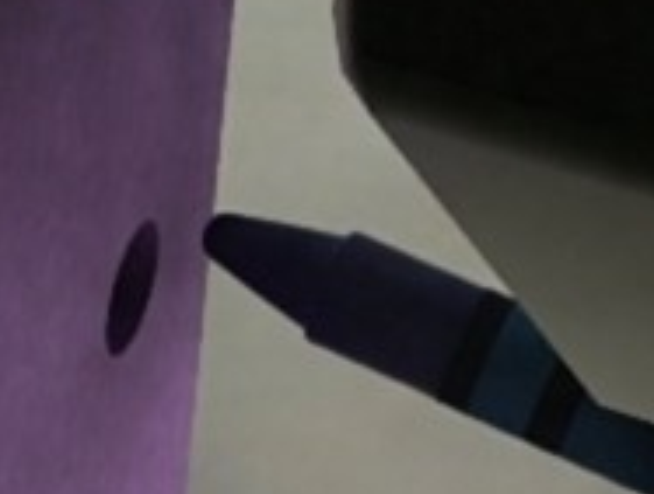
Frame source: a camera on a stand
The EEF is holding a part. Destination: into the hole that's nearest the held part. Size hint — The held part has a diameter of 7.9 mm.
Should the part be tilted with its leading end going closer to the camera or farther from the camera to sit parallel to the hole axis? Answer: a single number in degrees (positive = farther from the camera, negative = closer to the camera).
3

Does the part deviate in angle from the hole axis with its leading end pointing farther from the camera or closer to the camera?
closer

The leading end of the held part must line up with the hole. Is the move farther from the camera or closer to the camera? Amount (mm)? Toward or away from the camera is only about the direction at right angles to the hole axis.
3.7 mm closer

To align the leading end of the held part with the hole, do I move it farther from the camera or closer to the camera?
closer

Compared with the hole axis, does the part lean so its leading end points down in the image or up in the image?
up

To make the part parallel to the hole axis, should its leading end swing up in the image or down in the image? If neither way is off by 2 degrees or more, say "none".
down
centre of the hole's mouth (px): (132, 288)
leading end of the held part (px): (205, 228)
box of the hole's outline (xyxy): [106, 219, 158, 357]
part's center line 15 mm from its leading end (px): (414, 323)
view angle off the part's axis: 78 degrees
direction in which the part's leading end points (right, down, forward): [-0.89, -0.43, 0.17]
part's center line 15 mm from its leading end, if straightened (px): (425, 289)
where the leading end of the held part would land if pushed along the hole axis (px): (168, 218)
